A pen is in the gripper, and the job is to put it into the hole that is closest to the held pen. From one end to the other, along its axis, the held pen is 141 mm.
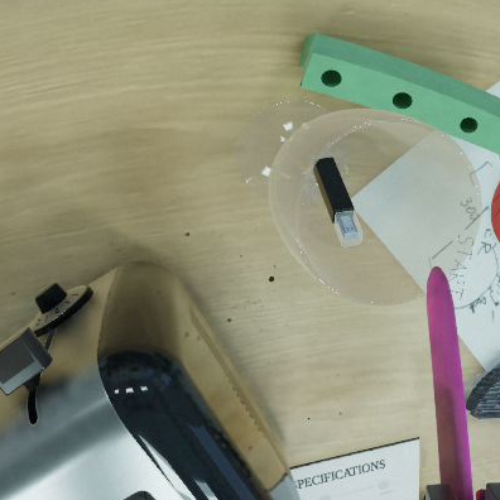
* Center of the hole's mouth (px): [402, 100]
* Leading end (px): [436, 267]
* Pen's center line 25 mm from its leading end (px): [442, 322]
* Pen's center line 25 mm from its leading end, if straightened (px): [444, 311]
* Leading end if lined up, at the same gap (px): [436, 262]
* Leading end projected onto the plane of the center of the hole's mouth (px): [402, 103]
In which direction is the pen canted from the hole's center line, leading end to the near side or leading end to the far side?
Near side
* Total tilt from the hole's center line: 13°
